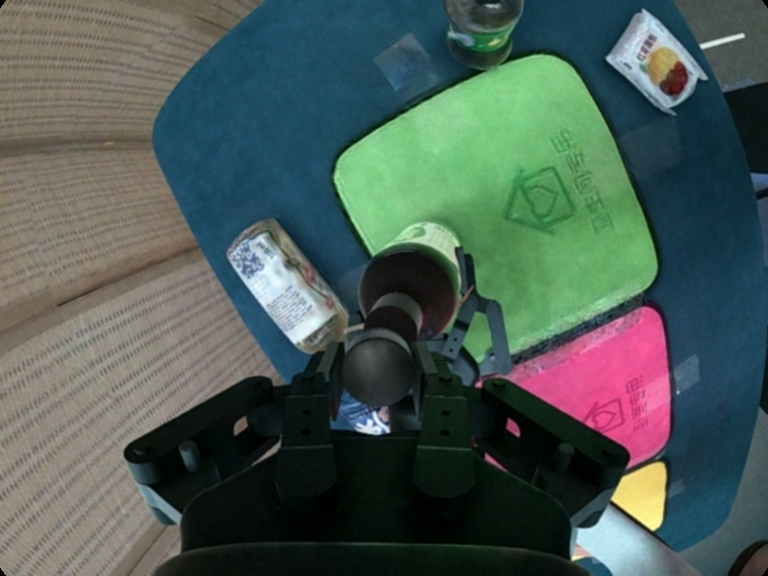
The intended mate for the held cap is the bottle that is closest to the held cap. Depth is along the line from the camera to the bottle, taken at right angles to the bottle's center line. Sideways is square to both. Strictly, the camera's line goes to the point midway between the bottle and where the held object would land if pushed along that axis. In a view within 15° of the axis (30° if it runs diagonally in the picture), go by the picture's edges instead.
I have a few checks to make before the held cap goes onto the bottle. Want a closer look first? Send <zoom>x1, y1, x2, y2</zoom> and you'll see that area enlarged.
<zoom>320, 290, 460, 430</zoom>
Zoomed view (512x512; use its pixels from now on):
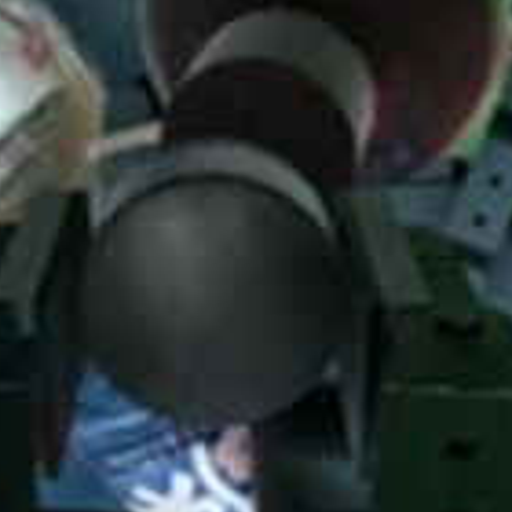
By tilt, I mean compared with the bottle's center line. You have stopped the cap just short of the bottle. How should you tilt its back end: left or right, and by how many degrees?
Left, 7°
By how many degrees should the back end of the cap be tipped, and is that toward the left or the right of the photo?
7°, toward the left.
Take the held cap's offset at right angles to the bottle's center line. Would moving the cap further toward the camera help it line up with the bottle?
Yes
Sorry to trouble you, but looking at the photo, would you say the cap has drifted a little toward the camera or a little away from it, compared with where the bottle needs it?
away
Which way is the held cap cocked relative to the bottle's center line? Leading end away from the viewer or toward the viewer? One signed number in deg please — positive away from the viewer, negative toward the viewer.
20
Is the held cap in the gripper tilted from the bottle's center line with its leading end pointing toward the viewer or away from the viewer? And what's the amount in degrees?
20° away
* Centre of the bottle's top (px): [256, 152]
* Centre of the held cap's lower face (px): [212, 255]
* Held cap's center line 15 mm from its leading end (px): [211, 289]
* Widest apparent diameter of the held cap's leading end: 244 px
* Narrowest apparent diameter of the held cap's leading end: 231 px
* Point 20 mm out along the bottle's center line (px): [221, 221]
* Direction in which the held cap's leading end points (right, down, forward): [-0.02, -0.06, 1.00]
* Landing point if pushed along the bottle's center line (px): [230, 219]
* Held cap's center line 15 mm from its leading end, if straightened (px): [182, 315]
